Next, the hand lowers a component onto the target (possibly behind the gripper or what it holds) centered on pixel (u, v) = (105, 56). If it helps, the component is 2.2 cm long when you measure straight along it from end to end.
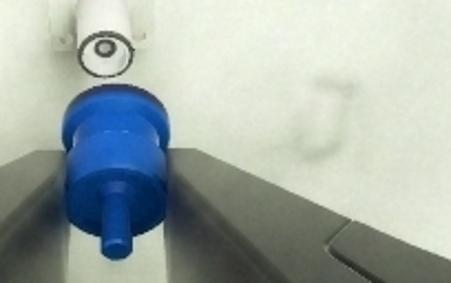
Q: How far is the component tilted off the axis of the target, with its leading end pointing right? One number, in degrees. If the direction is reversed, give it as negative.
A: 3
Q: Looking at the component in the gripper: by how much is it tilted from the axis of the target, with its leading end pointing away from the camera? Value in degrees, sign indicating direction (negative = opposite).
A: -1
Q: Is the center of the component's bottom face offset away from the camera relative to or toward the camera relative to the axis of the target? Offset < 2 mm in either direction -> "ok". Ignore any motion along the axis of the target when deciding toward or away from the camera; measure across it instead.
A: ok
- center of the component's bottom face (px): (116, 123)
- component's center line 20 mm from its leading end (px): (116, 237)
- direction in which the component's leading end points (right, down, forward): [-0.03, -0.68, 0.73]
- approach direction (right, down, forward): [-0.08, -0.67, 0.74]
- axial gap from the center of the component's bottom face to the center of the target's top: 15.0 mm
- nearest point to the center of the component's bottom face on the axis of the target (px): (111, 121)
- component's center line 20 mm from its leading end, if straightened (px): (126, 235)
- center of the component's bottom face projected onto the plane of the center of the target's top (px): (110, 59)
